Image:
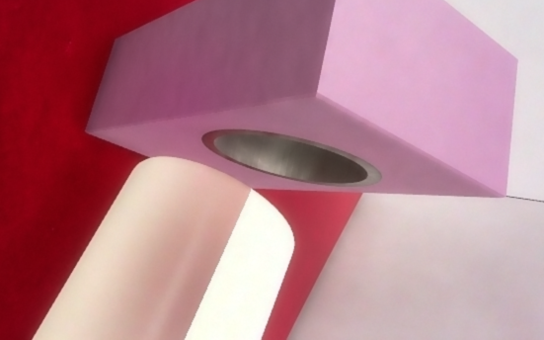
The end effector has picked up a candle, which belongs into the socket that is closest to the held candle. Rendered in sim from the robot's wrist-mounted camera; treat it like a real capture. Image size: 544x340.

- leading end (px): (212, 208)
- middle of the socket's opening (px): (288, 160)
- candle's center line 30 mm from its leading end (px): (162, 310)
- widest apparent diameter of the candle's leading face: 176 px
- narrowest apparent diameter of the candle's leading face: 68 px
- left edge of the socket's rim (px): (213, 142)
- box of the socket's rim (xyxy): [213, 134, 367, 183]
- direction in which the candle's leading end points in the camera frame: [0.43, -0.74, 0.51]
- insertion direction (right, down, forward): [0.26, -0.92, 0.29]
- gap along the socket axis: 25 mm
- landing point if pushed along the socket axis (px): (233, 124)
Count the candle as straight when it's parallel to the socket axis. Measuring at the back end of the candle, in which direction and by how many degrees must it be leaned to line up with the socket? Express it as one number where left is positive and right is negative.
-10°
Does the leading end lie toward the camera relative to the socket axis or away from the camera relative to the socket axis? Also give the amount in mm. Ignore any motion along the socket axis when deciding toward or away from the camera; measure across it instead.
toward, 28 mm
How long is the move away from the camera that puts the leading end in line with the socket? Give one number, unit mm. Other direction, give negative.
28
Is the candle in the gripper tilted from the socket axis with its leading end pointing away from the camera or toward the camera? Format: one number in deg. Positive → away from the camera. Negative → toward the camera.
17
